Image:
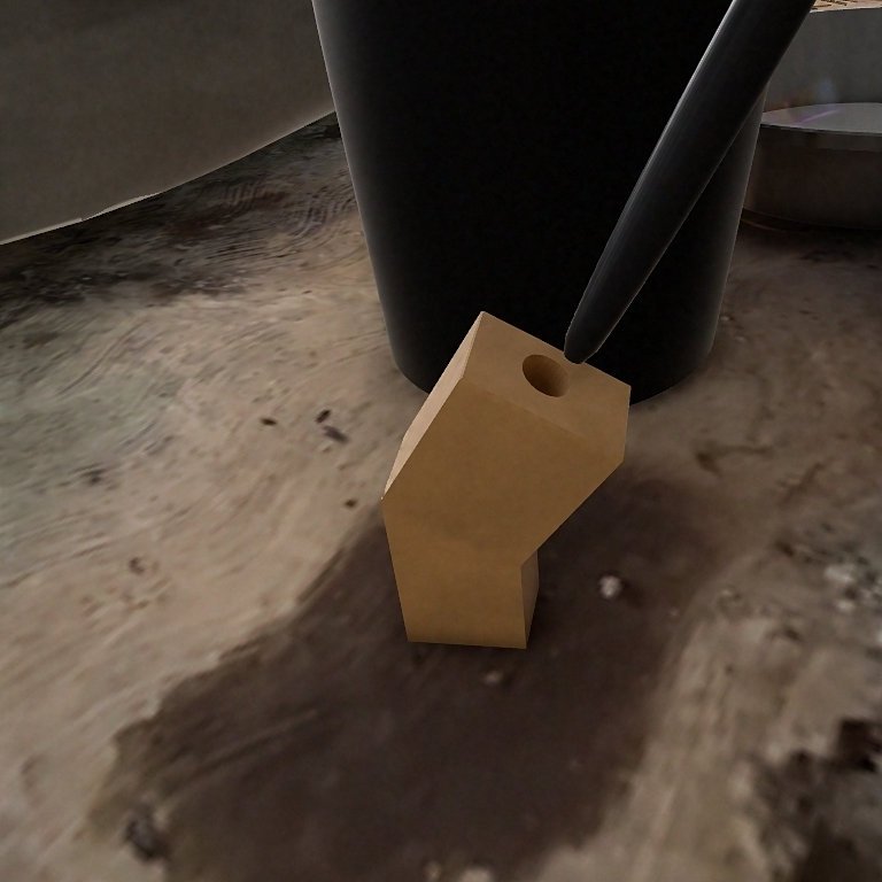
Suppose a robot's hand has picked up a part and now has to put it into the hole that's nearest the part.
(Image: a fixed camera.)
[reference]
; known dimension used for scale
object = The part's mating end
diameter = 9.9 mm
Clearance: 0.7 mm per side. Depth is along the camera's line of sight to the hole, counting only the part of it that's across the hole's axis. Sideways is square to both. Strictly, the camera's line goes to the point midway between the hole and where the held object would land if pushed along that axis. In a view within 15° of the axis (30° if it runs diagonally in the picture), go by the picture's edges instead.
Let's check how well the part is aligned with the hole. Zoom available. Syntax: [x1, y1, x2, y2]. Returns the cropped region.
[460, 190, 770, 500]
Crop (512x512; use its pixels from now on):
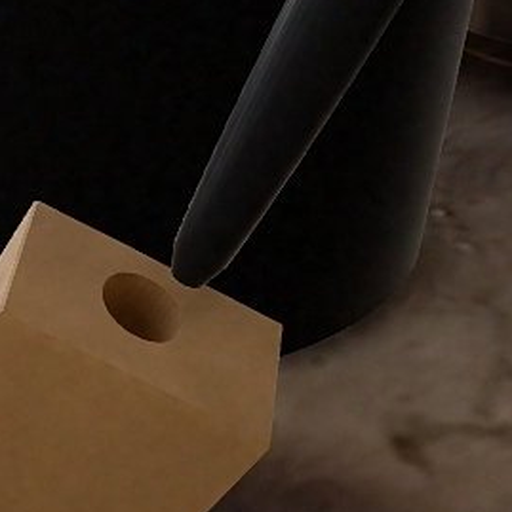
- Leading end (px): (186, 277)
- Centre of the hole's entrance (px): (142, 306)
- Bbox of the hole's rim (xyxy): [102, 272, 182, 342]
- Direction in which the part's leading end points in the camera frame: [-0.36, 0.73, 0.58]
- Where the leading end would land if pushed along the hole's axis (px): (150, 323)
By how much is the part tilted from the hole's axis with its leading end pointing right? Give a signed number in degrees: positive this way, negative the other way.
+7.6
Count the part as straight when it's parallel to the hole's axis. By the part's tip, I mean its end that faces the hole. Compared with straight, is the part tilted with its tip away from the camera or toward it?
It's tilted with its tip toward the camera.
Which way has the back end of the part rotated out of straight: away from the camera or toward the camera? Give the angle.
Away from the camera, 9.4°
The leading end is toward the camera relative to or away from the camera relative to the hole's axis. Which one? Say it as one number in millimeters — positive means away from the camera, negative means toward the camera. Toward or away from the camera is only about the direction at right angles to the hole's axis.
-2
